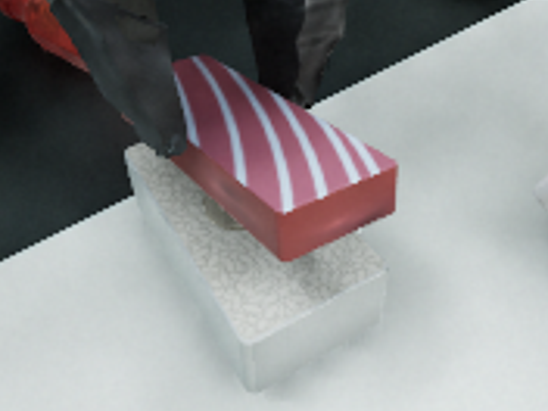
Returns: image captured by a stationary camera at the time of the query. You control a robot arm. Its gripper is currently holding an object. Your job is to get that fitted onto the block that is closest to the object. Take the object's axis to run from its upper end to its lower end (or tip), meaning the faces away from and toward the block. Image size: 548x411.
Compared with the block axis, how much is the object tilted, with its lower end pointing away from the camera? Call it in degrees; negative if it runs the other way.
-12
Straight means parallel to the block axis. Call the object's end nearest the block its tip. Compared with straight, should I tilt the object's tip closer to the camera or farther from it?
Farther from the camera.
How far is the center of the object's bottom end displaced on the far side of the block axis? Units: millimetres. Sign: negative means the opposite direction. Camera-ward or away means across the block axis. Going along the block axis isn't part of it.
0.1
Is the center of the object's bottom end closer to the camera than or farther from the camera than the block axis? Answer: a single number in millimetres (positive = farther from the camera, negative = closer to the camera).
0.1
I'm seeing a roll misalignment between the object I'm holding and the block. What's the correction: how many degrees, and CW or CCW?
3° CW
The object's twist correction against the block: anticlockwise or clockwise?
The twist correction is clockwise.
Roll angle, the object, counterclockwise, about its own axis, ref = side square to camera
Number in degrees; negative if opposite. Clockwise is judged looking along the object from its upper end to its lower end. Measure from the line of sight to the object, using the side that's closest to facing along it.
27
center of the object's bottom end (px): (236, 156)
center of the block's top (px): (241, 199)
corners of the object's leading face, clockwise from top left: (121, 116), (209, 89), (399, 212), (283, 266)
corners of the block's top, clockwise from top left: (118, 147), (239, 102), (395, 264), (243, 345)
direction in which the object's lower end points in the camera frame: [0.06, 0.87, 0.49]
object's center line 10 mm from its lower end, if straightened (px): (233, 121)
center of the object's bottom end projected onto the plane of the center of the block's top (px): (241, 199)
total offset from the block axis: 0.1 mm
